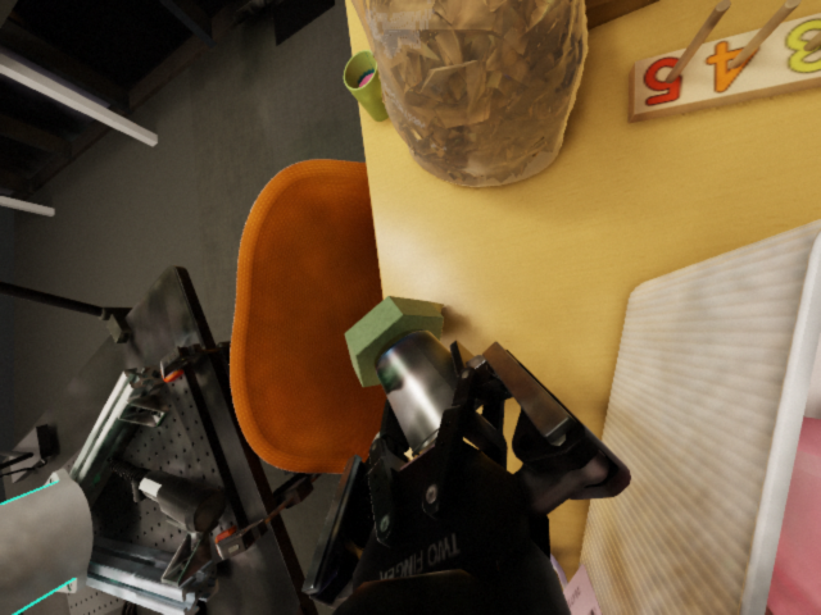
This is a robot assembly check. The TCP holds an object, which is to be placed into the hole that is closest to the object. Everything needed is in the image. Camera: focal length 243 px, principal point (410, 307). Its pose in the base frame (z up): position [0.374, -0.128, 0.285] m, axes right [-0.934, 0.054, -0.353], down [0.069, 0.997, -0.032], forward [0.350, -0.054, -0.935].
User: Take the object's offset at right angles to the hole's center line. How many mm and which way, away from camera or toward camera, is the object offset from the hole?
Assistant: 19 mm toward the camera.
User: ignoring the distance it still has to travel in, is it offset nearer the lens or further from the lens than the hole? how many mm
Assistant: nearer the lens, 19 mm
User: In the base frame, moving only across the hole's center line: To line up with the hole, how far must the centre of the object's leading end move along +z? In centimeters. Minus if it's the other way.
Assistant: -1.5
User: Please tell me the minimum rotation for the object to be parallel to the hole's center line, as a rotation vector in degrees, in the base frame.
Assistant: [8, 6, 3]
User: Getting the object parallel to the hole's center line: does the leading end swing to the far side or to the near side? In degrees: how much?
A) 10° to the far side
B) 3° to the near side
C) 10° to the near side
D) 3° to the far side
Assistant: A
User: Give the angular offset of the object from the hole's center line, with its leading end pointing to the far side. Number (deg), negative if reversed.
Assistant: -10
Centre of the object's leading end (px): (403, 352)
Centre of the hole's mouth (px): (403, 353)
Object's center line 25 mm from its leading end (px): (421, 377)
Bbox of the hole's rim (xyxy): [374, 328, 429, 374]
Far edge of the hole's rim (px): (412, 365)
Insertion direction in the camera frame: [-0.50, -0.60, 0.63]
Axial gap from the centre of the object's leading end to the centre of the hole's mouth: 1.1 cm
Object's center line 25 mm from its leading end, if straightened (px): (420, 376)
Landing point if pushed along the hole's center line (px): (397, 342)
